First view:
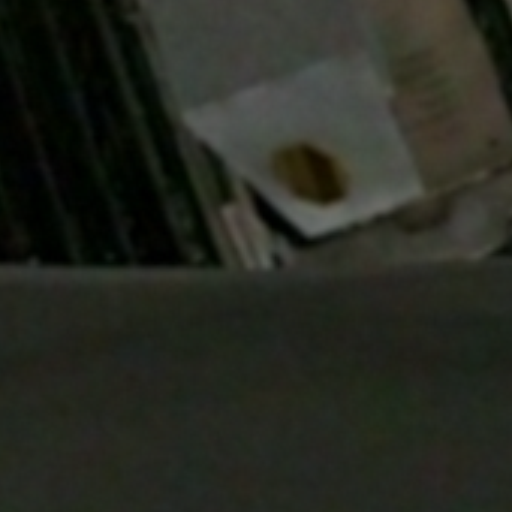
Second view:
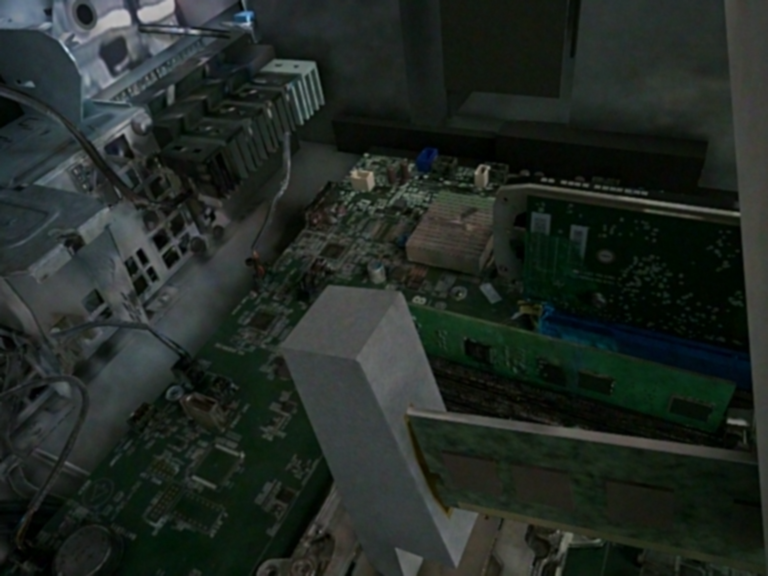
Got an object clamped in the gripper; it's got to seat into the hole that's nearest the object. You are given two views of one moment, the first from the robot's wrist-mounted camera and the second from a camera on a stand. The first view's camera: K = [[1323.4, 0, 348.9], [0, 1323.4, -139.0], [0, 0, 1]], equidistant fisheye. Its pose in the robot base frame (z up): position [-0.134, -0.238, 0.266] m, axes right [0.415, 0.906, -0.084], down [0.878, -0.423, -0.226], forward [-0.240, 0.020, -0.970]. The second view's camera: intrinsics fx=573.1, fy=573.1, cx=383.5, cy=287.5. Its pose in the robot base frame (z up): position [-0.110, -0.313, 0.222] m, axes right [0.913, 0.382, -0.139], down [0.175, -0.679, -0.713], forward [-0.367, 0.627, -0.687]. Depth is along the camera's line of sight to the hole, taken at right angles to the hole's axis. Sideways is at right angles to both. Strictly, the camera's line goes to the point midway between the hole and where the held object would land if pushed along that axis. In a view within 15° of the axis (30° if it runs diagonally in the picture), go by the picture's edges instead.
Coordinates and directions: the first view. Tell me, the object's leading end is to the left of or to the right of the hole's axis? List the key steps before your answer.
Leading end at [256, 225], hole at [314, 178]
Gap along the axis ≈ 6.2 mm
Pushed straight in, it lands at [239, 175]
Its miss has a component of 69.5 px left
Scale that way ≈ 8.43 px/mm
Offset = 69.5 / 8.43 = 8.2 mm
Answer: Left
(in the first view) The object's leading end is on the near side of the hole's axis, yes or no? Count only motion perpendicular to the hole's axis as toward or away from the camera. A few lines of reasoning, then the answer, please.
The first view: leading end at [256, 225], hole at [314, 178]
The second view: leading end at [427, 460], hole at [431, 466]
Let g be the gap along the axis, d the offset away from the first view's camera, and s the offset to the right in the first view
s ≈ -8.2 mm
In the first view it looks 2.9 mm out along the axis: 0.97 g + 0.22 d + 0.01 s = 2.9
In the second view it looks -0.9 mm across the axis (down is positive): 0.57 d - 0.82 s = -0.9
Solving: g = 6.1 mm, d = -13.4 mm
Answer: Yes
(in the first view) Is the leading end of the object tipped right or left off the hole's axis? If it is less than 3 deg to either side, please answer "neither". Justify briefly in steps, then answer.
Leading end at [256, 225]
10 mm back along its center line: [293, 305]
If it were straight, that would be at [285, 308]
The difference has a component of 8.8 px right
At about 9.04 px/mm, that's 8.8 / 9.04 = 1.0 mm
Its back end leans asin(1.0 / 10) = 6° that way, so its leading end points left
Answer: Left
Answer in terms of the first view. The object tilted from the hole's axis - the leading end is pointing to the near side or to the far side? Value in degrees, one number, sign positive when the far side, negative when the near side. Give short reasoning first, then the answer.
If it were straight, the object would be seen about 78° from end-on
It's seen about 79° from end-on
Its back end leans 79 - 78 = 1° to the far side, so its leading end points to the near side
Answer: -1
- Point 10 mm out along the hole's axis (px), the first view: [341, 253]
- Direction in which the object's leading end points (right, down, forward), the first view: [-0.42, -0.81, 0.40]
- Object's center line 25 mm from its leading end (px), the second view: [556, 483]
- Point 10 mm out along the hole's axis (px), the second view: [472, 477]
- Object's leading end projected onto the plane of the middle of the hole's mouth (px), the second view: [401, 453]
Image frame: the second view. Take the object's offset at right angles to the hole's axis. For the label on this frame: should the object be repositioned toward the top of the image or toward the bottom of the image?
Bottom
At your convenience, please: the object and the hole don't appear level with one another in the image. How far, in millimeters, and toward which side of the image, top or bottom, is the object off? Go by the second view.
Toward the top, 1.0 mm
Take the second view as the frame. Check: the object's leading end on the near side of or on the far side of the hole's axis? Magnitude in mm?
15.8 mm to the near side
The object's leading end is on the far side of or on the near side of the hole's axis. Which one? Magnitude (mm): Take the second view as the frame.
15.8 mm to the near side
